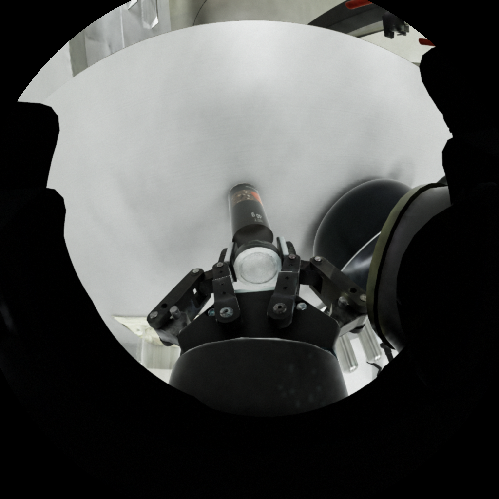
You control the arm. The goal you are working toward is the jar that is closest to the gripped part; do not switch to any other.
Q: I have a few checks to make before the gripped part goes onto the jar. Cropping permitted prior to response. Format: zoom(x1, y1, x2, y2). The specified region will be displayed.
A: zoom(200, 200, 300, 300)
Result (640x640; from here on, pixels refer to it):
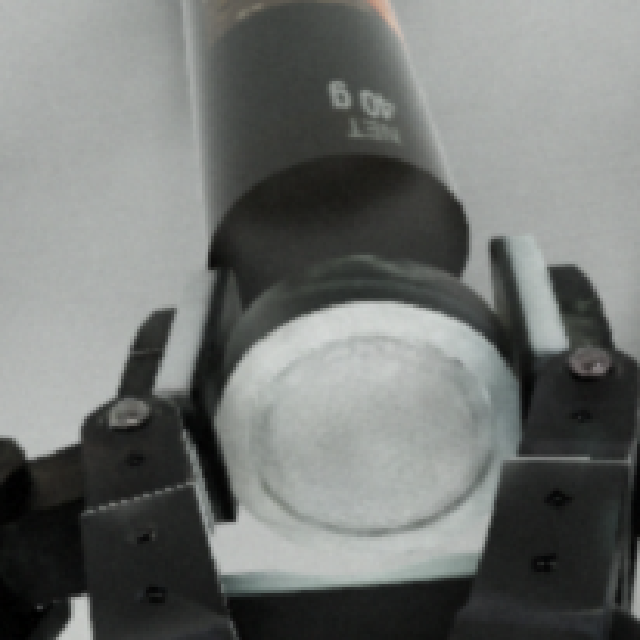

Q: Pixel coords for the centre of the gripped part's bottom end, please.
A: (368, 386)

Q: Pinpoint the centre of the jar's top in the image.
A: (340, 260)

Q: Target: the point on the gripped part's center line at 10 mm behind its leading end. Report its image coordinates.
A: (370, 429)

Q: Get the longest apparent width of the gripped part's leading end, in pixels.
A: 295 px

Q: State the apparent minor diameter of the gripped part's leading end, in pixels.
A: 244 px

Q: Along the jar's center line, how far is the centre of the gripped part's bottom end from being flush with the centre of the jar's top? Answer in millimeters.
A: 25.7 mm

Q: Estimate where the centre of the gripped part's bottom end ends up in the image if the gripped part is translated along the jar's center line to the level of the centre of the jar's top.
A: (341, 260)

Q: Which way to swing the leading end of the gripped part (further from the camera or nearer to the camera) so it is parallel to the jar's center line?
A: nearer

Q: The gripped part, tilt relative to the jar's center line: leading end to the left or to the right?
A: right

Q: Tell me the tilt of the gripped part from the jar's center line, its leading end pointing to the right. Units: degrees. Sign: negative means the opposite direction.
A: 5
